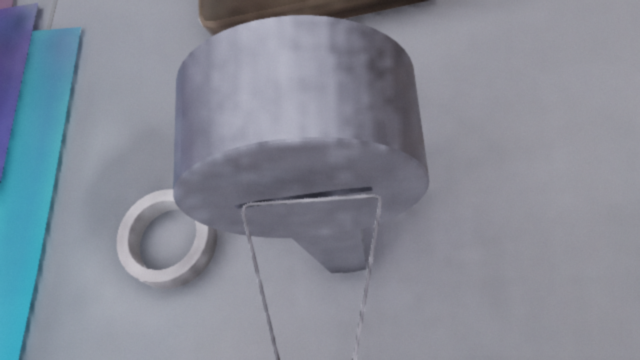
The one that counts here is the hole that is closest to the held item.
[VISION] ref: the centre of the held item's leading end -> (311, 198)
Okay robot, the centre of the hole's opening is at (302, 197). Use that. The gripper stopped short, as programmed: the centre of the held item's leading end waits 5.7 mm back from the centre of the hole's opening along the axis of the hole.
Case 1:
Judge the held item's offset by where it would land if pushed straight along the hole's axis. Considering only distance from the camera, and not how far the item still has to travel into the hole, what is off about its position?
It is too close to the camera
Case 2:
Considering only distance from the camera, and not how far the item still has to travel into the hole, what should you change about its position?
Move it farther from the camera
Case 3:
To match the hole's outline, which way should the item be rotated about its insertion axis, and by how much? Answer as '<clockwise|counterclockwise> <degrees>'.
counterclockwise 7.9
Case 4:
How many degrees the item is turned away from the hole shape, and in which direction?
7.9° clockwise
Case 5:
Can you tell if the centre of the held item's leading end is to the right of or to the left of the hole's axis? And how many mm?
right, 2.7 mm
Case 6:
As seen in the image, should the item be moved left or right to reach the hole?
Left
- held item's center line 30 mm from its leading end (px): (315, 296)
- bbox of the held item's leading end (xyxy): [243, 192, 379, 203]
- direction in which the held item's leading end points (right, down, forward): [-0.05, -0.91, 0.41]
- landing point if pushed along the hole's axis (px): (310, 180)
